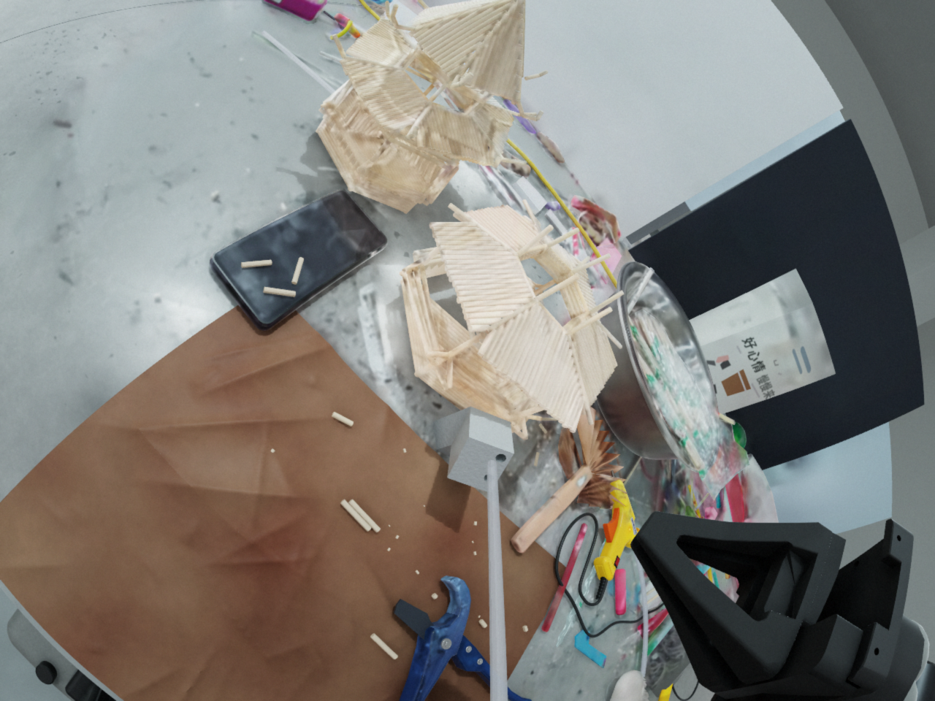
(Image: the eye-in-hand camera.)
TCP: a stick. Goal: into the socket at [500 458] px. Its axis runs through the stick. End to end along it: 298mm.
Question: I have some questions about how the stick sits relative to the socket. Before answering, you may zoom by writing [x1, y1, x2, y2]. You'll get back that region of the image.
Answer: [450, 420, 550, 520]
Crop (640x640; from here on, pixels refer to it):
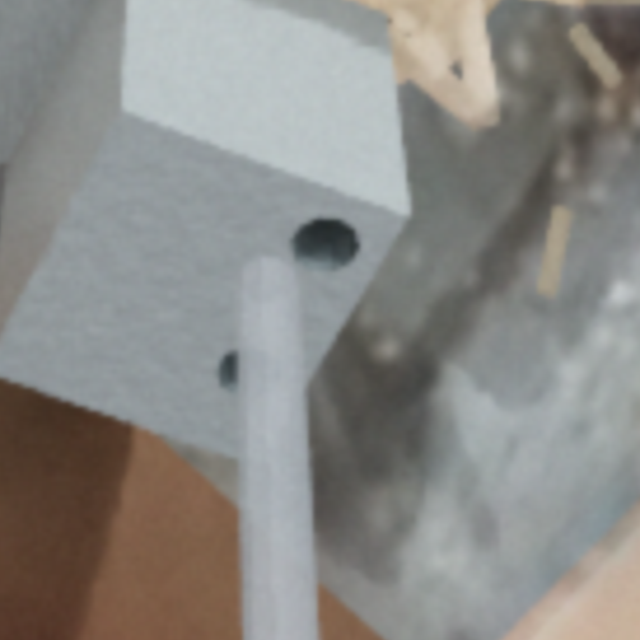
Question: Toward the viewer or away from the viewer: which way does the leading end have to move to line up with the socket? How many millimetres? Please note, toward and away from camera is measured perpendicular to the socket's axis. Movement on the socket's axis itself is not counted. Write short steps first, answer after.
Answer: Leading end at [267, 281], socket at [325, 245]
Gap along the axis ≈ 11.2 mm
Pushed straight in, it lands at [265, 223]
Its miss has a component of 24.4 px toward the viewer
Scale that way ≈ 7.03 px/mm
Offset = 24.4 / 7.03 = 3.5 mm
Answer: Away, 3.5 mm
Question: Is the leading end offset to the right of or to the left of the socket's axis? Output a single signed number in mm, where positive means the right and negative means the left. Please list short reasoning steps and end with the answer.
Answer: Leading end at [267, 281], socket at [325, 245]
Gap along the axis ≈ 11.2 mm
Pushed straight in, it lands at [265, 223]
Its miss has a component of 58.7 px to the left
Scale that way ≈ 8.72 px/mm
Offset = 58.7 / 8.72 = 6.7 mm
Answer: -6.7
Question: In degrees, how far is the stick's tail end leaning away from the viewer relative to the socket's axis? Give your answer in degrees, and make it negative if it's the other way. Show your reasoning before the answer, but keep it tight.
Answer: Leading end at [267, 281]
30 mm back along its center line: [274, 454]
If it were straight, that would be at [272, 453]
The difference has a component of 1.2 px away from the viewer
At about 7.42 px/mm, that's 1.2 / 7.42 = 0.2 mm
Its tail end leans asin(0.2 / 30) = 0° that way
Answer: 0
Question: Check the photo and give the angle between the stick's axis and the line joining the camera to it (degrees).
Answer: 37 degrees
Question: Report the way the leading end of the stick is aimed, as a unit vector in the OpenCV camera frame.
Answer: [0.03, -0.35, 0.94]
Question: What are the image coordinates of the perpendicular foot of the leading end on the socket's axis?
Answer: [328, 302]
